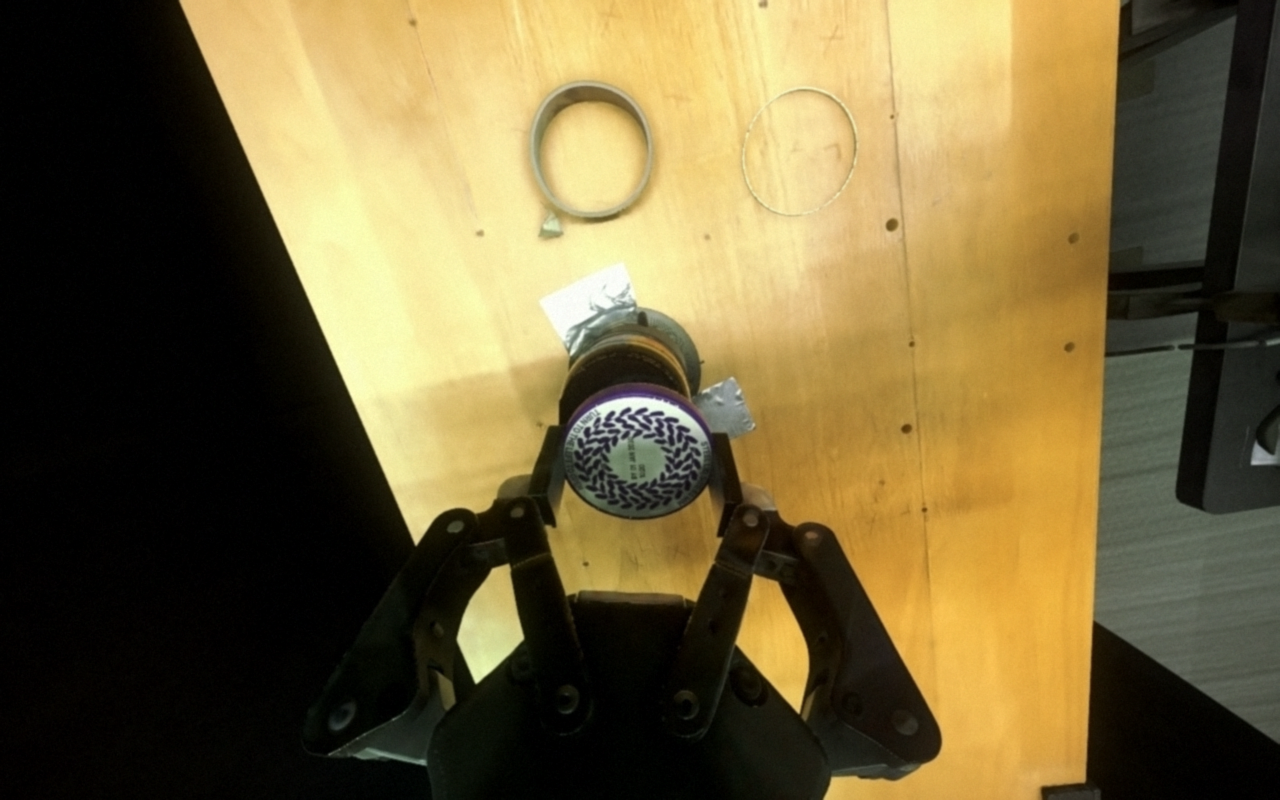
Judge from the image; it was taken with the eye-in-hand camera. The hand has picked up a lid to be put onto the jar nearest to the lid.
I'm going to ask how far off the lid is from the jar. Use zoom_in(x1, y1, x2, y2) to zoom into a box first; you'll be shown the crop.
zoom_in(490, 300, 750, 560)
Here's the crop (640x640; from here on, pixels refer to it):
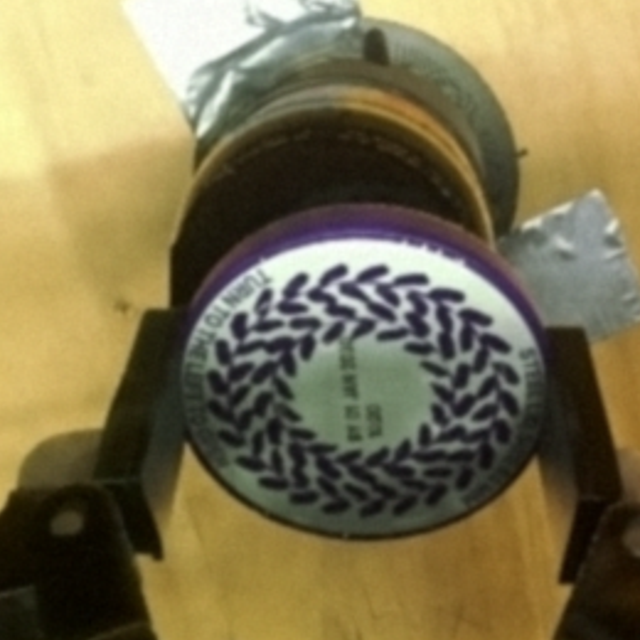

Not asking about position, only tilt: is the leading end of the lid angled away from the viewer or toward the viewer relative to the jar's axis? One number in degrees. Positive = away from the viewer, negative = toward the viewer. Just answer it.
-13.2

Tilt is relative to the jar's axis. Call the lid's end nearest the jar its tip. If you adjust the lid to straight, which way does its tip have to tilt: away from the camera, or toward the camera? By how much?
Away from the camera, 13.2 degrees

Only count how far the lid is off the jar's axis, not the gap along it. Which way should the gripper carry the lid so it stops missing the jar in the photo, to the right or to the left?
It should carry it to the left.

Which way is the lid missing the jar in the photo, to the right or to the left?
It's missing it to the right.

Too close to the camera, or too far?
Too far.

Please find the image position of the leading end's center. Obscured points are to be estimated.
(364, 367)

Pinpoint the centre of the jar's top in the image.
(322, 301)

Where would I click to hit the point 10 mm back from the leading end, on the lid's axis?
(362, 400)

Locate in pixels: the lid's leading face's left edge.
(182, 343)

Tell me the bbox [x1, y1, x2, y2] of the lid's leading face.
[183, 202, 546, 506]

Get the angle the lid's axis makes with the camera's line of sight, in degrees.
34.5 deg

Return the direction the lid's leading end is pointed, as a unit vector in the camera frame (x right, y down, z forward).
[0.02, -0.45, 0.89]

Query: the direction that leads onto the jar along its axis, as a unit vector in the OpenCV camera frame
[0.02, -0.23, 0.97]

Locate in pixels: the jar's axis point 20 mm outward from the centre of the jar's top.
(314, 337)

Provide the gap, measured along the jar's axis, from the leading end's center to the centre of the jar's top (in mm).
8 mm

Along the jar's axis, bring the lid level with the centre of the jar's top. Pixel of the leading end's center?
(365, 353)
